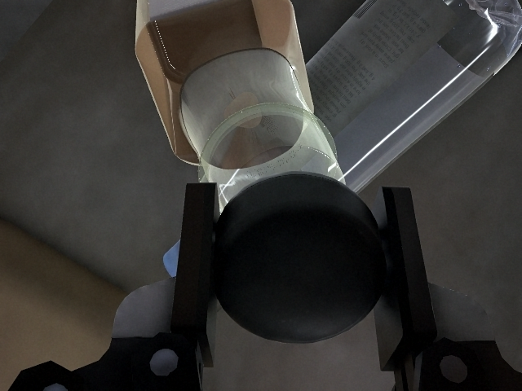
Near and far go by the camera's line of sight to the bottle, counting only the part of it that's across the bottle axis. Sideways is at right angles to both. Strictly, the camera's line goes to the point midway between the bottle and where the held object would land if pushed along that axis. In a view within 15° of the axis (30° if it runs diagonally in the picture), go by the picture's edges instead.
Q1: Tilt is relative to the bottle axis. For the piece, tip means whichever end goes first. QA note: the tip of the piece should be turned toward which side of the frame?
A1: Left

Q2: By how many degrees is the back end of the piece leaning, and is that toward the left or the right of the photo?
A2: 9°, toward the left.

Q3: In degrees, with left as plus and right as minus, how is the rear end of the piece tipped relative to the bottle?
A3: +9°

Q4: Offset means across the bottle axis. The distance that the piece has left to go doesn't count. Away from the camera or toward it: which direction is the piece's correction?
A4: Toward the camera.

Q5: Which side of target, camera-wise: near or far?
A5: Far.

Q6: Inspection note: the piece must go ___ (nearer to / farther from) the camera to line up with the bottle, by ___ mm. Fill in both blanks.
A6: Nearer to, 8.1 mm

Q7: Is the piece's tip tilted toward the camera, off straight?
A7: No.

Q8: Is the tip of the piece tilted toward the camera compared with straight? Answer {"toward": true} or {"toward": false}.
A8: {"toward": false}

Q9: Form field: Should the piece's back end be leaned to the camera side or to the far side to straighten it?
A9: The back end should be leaned 7° to the far side.
